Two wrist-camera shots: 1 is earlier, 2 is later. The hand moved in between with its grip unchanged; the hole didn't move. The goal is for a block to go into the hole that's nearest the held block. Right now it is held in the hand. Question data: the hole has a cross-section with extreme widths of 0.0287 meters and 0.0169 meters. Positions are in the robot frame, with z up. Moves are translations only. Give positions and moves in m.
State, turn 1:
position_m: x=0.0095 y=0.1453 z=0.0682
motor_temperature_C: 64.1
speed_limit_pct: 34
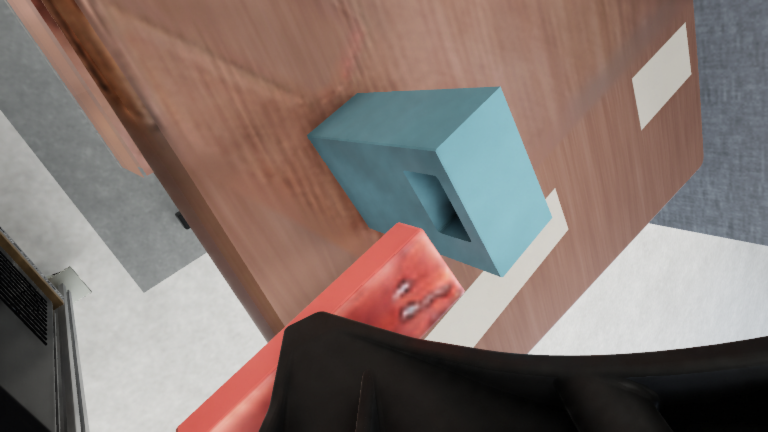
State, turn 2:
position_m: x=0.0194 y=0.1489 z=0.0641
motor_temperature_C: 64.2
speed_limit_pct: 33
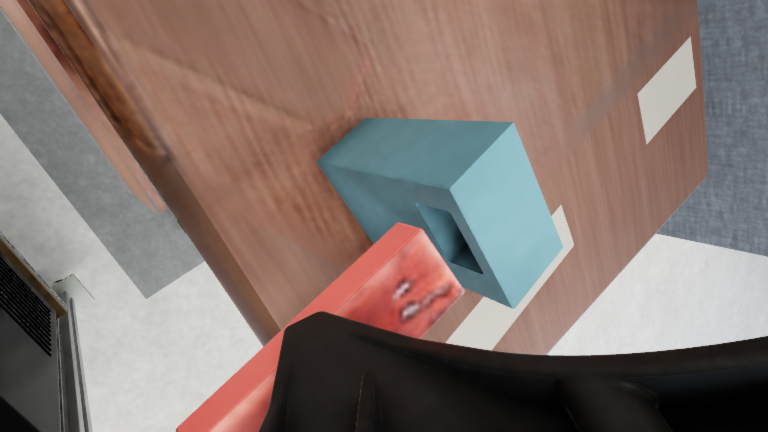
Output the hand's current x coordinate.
0.0194 m
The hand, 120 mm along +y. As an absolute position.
x=0.0194 y=0.2689 z=0.0641
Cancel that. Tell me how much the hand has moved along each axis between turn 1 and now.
x=0.0099 y=0.0036 z=-0.0041
